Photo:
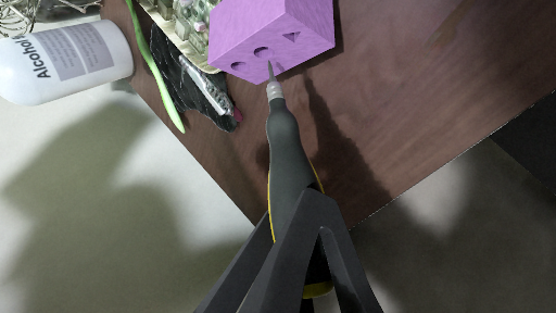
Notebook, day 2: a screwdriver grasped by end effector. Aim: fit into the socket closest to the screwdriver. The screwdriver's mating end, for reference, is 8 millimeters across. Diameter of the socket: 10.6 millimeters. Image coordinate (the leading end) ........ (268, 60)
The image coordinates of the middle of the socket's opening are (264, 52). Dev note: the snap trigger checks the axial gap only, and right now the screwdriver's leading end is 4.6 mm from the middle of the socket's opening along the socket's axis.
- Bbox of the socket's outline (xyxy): [253, 46, 274, 58]
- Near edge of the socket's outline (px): (264, 46)
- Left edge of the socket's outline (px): (253, 52)
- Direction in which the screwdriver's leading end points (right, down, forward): [-0.17, -0.90, 0.39]
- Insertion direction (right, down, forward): [-0.01, -0.97, 0.23]
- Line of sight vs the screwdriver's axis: 49.8 deg
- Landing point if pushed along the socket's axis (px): (268, 52)
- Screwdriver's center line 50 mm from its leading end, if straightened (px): (269, 158)

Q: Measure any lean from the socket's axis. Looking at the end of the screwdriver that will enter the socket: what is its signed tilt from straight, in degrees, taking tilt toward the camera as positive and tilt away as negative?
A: -10.4°

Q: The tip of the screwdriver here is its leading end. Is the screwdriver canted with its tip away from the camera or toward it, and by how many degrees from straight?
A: Tip away from the camera, 10.4°

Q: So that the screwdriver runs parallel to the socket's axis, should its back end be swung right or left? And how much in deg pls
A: Left, 8.7 deg

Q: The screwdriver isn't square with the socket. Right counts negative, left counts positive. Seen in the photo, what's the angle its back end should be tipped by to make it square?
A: 8.7°
